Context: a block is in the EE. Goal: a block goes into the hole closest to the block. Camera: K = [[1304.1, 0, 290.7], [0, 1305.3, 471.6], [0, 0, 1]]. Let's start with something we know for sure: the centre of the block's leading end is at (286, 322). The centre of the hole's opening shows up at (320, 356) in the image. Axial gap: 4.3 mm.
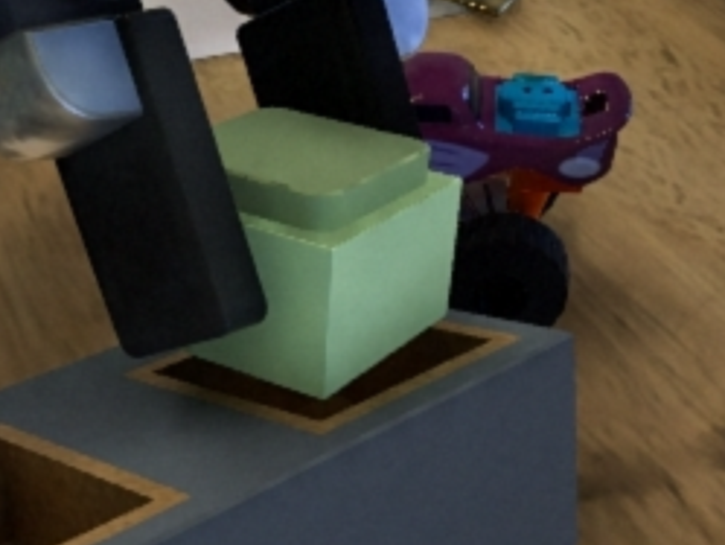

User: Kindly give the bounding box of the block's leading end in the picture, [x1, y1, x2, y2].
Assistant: [118, 258, 447, 401]
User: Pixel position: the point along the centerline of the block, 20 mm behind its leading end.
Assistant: (293, 176)
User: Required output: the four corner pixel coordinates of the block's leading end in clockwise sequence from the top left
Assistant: (118, 330), (257, 258), (447, 315), (323, 401)
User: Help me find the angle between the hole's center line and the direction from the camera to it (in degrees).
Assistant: 71 degrees
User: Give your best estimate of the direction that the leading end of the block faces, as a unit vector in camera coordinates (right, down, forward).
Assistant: [-0.05, 0.86, 0.52]
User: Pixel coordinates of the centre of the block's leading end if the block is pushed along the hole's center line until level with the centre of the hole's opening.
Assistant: (290, 352)
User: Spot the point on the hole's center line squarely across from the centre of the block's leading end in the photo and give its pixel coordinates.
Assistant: (317, 325)
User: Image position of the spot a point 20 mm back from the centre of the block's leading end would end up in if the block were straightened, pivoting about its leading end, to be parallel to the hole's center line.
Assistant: (270, 172)
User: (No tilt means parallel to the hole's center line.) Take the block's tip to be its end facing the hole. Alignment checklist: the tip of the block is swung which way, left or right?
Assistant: left
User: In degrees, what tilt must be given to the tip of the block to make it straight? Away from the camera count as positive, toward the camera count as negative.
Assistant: -7°
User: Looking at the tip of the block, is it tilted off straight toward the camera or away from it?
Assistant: Away
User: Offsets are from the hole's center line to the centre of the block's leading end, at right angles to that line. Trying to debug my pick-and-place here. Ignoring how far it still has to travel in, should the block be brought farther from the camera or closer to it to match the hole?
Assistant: Closer
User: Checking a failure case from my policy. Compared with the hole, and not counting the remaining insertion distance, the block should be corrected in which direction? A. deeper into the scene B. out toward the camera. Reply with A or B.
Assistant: B
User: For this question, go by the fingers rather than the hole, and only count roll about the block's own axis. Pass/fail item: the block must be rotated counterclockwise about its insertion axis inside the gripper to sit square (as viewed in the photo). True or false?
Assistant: False
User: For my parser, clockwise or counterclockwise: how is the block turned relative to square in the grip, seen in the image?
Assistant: counterclockwise
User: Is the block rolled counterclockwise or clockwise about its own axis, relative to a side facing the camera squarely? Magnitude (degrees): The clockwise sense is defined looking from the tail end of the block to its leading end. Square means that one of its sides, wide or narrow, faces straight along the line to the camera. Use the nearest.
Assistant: Clockwise, 32 degrees
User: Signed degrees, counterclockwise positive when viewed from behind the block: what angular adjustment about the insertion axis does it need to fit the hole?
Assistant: -12
